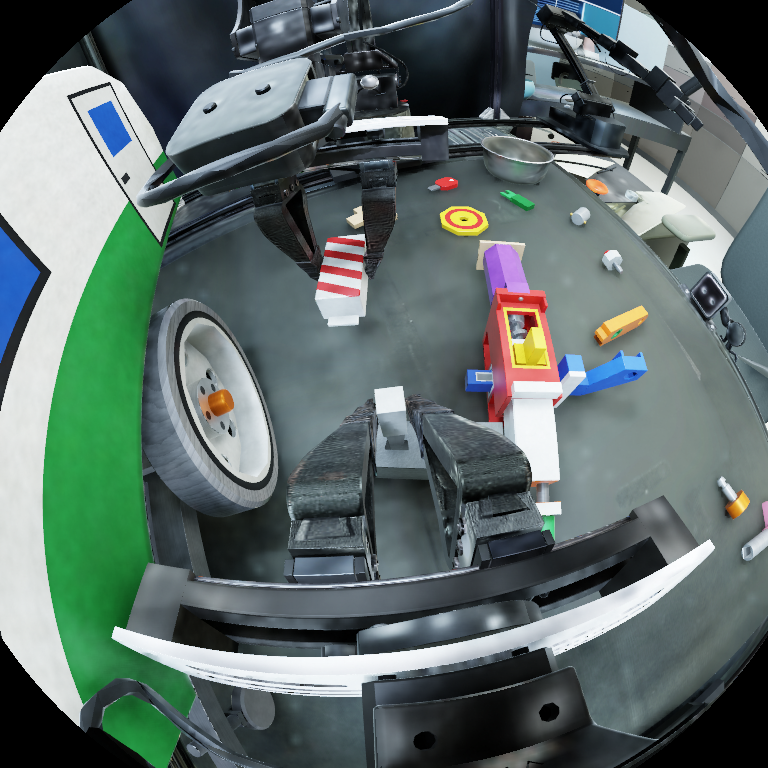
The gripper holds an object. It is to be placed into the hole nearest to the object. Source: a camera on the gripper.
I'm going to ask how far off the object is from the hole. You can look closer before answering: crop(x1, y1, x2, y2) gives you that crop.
crop(350, 380, 450, 480)
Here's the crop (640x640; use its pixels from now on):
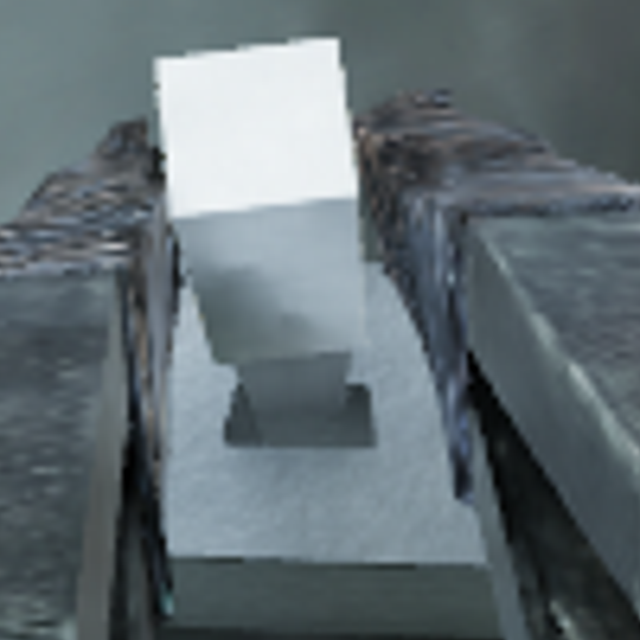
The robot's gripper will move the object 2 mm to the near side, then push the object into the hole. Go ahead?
No. Turn the object 10° clockwise, as seen from its top. Then make that move, and push it straight in.
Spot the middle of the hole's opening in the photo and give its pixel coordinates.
(300, 415)
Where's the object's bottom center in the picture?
(299, 397)
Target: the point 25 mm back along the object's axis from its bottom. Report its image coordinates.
(286, 316)
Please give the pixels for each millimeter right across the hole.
10.2
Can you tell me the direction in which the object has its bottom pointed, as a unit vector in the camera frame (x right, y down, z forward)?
[0.08, 0.45, 0.89]
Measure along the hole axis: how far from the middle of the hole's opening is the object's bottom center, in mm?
0 mm
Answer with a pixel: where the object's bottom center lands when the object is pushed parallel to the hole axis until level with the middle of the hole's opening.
(299, 397)
